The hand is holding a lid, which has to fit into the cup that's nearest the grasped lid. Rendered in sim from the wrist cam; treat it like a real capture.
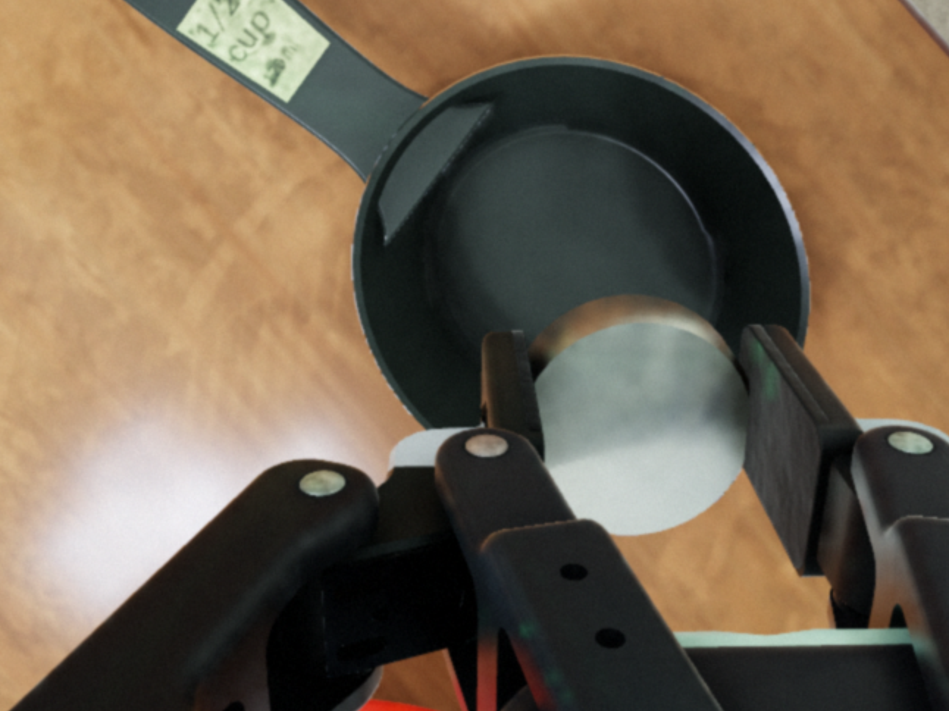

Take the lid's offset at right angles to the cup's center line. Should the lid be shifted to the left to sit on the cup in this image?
Yes

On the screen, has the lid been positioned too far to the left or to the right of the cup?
It has been positioned too far to the right.

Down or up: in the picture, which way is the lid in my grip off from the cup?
down

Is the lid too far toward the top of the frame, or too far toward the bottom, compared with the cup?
Too far toward the bottom

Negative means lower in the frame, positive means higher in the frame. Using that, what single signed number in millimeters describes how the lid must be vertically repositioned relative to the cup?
+16.6 mm

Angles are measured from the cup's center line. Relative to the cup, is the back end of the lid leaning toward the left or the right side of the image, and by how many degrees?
Toward the right side, 5 degrees

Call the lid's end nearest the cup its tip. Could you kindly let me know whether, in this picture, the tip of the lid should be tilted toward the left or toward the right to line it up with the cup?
The tip should be tilted toward the right.

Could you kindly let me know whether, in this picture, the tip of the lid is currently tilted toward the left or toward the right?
The tip is tilted toward the left.

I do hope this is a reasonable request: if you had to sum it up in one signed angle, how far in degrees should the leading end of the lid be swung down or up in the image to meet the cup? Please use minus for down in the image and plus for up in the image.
-11°

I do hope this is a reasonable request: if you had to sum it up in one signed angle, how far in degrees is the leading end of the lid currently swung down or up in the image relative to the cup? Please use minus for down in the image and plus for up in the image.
+11°

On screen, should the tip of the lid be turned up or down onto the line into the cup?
down
